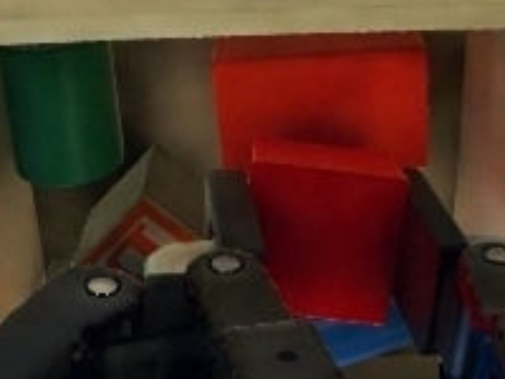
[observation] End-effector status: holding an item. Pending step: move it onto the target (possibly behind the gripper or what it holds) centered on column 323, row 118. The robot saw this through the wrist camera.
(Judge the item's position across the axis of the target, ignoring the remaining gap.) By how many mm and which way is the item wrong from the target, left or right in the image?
4 mm left

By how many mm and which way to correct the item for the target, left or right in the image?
4 mm right

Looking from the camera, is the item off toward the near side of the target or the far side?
Far side

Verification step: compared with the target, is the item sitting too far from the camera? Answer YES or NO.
YES

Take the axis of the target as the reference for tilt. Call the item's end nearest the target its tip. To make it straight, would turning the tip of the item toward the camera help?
Yes

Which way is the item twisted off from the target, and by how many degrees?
Clockwise, 12°

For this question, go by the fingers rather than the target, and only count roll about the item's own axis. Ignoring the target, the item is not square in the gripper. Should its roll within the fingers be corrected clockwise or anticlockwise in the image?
Anticlockwise
